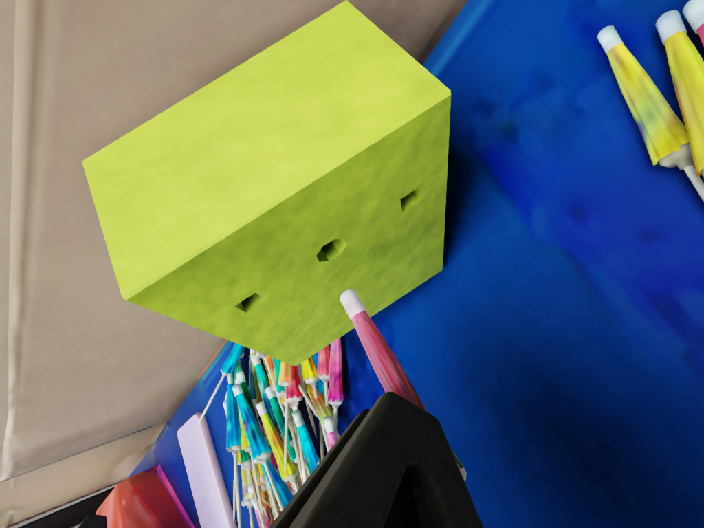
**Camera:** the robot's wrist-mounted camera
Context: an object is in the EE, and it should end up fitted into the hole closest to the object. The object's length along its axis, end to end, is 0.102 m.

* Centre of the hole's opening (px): (331,250)
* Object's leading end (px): (346,292)
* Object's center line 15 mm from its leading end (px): (370,337)
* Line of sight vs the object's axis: 65°
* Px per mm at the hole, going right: 3.5
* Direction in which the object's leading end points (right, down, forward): [-0.44, -0.76, 0.48]
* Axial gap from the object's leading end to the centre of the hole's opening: 10.2 mm
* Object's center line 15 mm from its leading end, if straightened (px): (373,335)
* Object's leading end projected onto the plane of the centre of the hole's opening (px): (329,265)
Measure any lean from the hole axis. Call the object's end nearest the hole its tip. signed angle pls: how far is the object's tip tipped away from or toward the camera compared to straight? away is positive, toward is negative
+3°
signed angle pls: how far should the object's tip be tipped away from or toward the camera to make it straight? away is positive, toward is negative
-3°
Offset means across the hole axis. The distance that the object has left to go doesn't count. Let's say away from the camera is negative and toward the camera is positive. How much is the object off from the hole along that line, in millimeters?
-7.0 mm
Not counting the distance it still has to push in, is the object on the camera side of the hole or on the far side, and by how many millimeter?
On the far side, 7.0 mm.
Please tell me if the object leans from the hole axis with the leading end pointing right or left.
Right
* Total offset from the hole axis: 7.6 mm
